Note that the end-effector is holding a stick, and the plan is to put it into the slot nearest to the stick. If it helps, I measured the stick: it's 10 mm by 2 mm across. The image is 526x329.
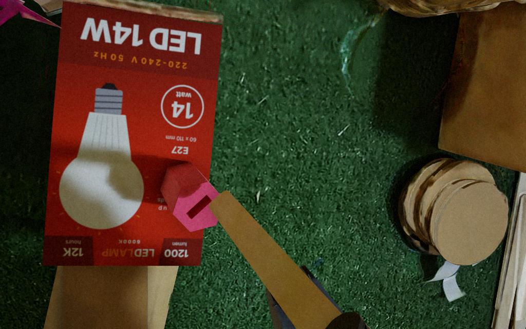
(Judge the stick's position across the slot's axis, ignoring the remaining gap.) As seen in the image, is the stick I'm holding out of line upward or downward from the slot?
upward
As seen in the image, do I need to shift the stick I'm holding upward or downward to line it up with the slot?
downward
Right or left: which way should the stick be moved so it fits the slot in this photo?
left
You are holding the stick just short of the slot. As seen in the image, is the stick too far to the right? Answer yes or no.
Yes
